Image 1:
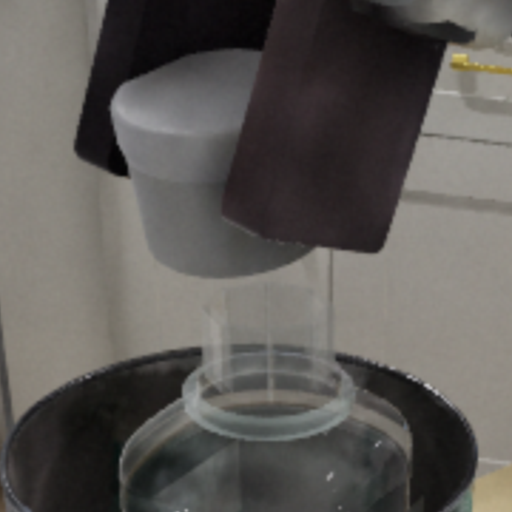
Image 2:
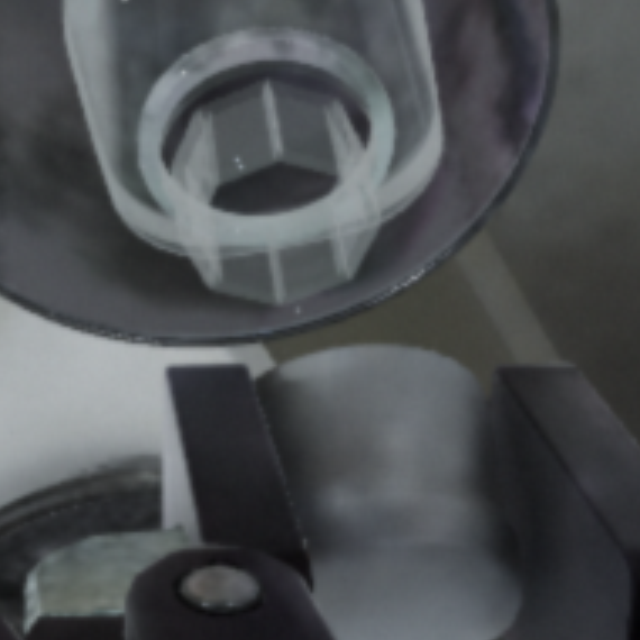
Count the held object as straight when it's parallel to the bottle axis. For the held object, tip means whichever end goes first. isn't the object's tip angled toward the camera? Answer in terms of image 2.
yes
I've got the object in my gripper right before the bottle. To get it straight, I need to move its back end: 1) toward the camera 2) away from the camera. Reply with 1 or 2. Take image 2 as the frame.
1
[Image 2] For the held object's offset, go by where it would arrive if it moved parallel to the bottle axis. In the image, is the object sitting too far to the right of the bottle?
Yes
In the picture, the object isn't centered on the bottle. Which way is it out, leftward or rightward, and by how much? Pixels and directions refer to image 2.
Rightward, 3.5 mm
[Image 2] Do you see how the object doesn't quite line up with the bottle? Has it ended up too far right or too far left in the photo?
It's ended up too far right.
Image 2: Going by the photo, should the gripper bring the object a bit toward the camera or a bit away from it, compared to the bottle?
A bit toward the camera, 10.1 mm.
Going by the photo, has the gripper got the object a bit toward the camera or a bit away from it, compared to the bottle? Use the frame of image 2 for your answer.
A bit away from the camera, 10.1 mm.
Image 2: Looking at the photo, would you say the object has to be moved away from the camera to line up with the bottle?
No
